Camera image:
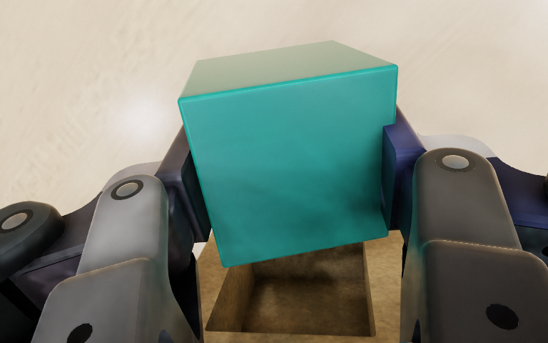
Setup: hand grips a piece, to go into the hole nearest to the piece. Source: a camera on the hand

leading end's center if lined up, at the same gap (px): (286, 216)
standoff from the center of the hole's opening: 22 mm
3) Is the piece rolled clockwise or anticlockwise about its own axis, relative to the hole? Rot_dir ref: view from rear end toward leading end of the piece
anticlockwise
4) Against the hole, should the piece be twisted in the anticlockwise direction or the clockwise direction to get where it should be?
clockwise
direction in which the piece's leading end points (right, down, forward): [0.12, 0.87, 0.48]
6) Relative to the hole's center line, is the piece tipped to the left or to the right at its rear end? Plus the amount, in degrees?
right, 2 degrees
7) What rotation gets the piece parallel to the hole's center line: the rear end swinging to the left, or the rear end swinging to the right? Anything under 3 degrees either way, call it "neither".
neither
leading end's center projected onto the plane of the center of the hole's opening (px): (300, 258)
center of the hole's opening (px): (294, 271)
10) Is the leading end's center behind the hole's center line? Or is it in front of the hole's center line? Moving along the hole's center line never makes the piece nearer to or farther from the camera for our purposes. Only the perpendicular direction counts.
behind
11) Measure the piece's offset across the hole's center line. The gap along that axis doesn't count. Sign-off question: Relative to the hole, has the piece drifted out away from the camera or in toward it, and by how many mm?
Out away from the camera, 6 mm
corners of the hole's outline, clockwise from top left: (244, 229), (362, 226), (376, 338), (204, 330)
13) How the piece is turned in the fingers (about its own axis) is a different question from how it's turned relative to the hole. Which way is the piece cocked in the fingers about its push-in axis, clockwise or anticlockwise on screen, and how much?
anticlockwise, 10°
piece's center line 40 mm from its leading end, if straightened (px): (273, 78)
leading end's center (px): (292, 205)
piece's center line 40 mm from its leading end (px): (278, 79)
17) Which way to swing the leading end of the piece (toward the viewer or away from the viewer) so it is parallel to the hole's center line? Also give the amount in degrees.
toward, 4 degrees
